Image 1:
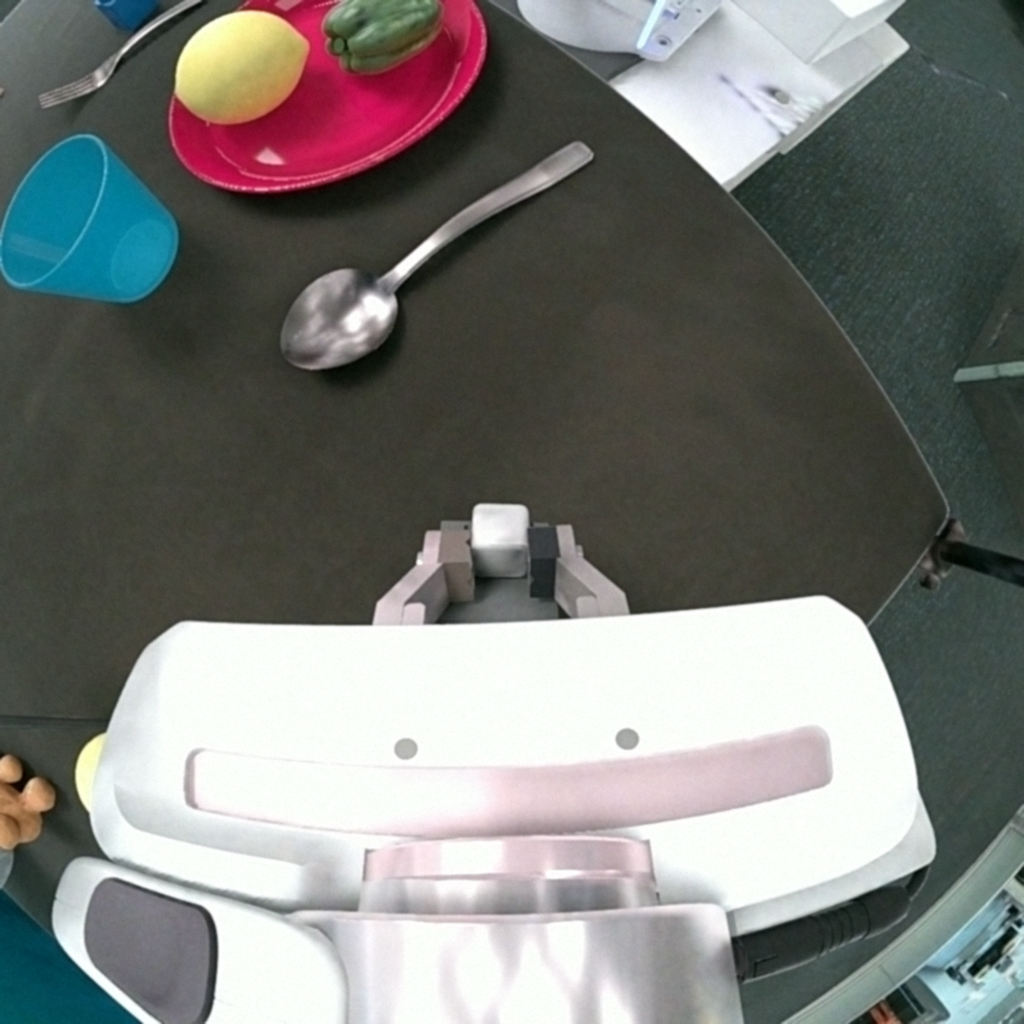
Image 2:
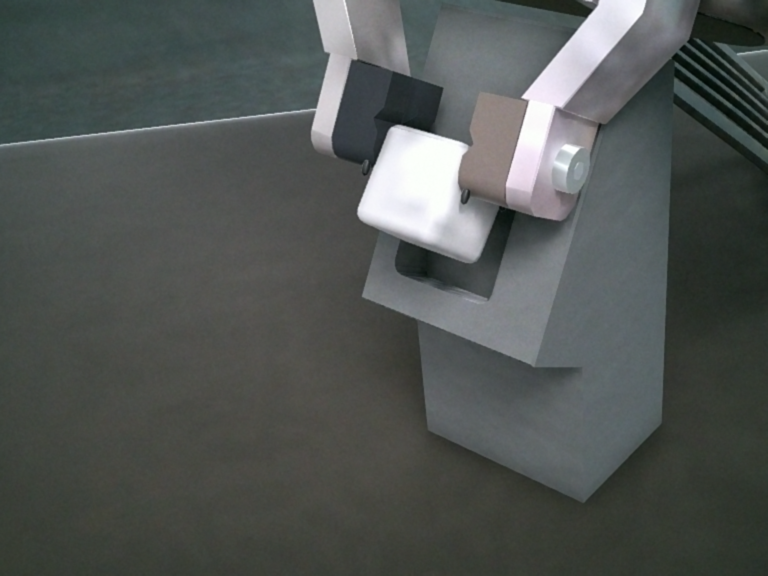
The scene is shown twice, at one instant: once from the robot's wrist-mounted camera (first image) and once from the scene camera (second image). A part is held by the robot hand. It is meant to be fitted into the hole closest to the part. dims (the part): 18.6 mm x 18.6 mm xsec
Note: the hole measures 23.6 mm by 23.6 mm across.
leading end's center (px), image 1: (499, 557)
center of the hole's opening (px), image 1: (504, 555)
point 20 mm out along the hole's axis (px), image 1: (506, 512)
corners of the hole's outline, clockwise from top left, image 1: (472, 533), (534, 534), (538, 579), (470, 578)
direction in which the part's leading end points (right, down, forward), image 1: [-0.05, 0.66, 0.75]
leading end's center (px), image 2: (460, 208)
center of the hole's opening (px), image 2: (455, 229)
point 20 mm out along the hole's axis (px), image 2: (391, 219)
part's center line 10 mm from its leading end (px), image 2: (432, 193)
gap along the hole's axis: 3.2 mm
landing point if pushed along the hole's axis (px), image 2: (469, 210)
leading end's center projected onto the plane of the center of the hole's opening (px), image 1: (498, 563)

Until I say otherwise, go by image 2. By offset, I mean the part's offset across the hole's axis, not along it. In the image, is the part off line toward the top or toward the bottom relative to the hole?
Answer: Toward the top

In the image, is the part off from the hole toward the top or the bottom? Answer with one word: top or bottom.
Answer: top

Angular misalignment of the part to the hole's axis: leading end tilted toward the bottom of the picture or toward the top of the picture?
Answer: down

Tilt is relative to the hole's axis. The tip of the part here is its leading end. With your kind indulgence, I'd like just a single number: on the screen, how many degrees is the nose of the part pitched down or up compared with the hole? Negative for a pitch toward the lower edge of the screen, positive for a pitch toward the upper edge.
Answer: -10°

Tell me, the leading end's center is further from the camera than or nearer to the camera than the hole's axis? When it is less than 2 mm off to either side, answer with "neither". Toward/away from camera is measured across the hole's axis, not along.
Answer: nearer

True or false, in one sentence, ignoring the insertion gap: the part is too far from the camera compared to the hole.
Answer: False, it is not too far from the camera.
